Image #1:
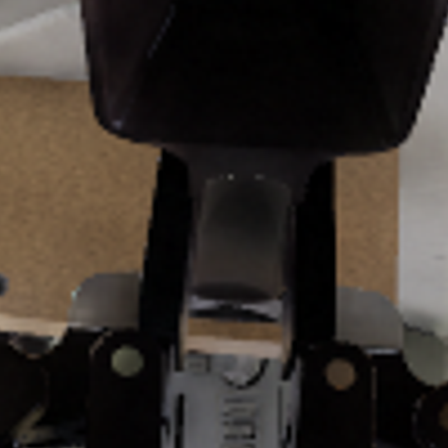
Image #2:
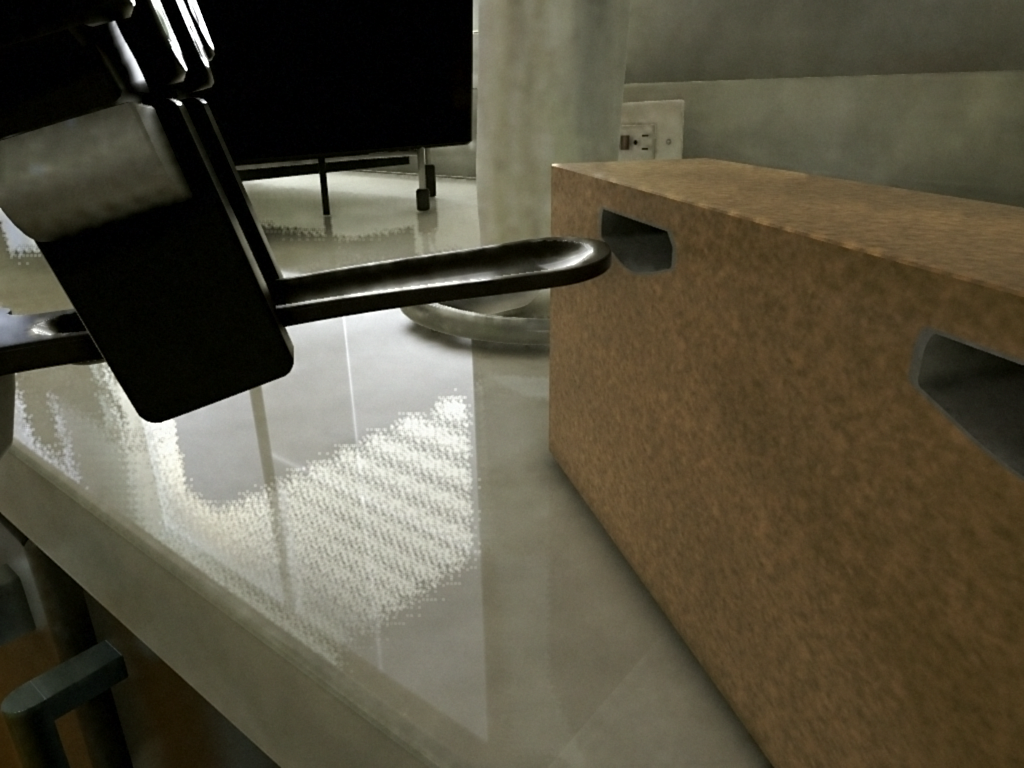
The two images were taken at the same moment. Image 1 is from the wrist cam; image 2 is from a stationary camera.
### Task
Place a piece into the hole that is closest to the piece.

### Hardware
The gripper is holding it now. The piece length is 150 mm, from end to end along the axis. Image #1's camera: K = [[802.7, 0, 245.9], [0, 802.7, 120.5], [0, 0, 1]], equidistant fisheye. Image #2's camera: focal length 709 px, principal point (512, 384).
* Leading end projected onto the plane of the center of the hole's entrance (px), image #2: (635, 247)
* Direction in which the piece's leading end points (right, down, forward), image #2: [0.95, -0.23, 0.20]
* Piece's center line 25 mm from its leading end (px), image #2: (463, 279)
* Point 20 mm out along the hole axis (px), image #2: (521, 253)
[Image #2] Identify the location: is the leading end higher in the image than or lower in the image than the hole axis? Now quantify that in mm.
0 mm
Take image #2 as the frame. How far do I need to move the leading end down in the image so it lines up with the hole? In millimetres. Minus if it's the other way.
0
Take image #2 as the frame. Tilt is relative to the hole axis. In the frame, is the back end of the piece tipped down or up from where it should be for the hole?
down
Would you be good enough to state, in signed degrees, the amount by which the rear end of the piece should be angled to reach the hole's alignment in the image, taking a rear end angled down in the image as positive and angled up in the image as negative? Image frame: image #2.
-7°
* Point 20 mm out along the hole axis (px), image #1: (234, 291)
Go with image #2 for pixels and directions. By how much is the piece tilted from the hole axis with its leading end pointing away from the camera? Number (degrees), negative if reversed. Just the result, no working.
-1
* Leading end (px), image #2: (605, 249)
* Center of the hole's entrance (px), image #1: (232, 304)
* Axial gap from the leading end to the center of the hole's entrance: 5 mm
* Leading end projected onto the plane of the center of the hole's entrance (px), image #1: (228, 303)
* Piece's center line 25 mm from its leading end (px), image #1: (231, 268)
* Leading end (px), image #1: (229, 299)
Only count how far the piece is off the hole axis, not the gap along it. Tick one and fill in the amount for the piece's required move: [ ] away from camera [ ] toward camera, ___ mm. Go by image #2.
Away from camera, 1 mm
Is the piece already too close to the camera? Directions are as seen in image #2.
Yes
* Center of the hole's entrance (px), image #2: (632, 245)
